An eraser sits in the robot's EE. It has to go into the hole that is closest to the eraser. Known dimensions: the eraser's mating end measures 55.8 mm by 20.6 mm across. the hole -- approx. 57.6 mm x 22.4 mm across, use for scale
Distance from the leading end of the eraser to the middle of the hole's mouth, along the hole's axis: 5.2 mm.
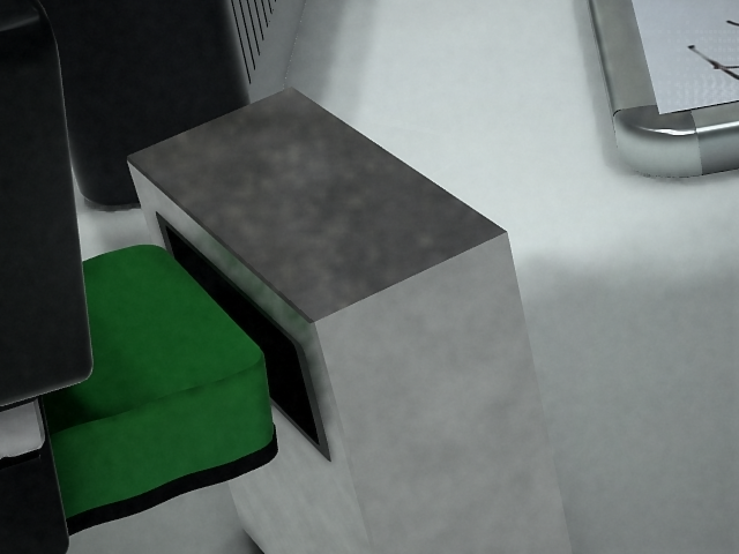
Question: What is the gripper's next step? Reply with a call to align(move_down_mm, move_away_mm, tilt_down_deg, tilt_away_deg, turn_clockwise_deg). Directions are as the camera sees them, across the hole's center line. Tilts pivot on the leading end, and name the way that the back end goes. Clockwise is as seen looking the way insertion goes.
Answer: align(-0.5, 5.2, 6, 2, 0)

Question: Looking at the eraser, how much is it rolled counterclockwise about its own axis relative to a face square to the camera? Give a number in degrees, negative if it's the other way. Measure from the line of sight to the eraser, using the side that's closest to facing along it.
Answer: -31

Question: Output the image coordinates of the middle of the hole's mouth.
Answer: [239, 331]

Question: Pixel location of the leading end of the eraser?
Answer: [221, 342]

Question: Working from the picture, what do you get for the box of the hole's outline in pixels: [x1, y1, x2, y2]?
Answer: [165, 227, 318, 440]

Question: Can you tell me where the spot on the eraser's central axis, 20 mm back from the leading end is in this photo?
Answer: [115, 378]

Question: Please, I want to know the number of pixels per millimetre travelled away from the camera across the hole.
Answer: 1.3

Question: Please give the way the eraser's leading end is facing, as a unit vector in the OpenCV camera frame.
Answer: [0.89, -0.29, 0.35]

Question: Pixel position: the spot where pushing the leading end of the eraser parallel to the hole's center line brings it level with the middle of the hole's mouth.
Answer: [247, 330]
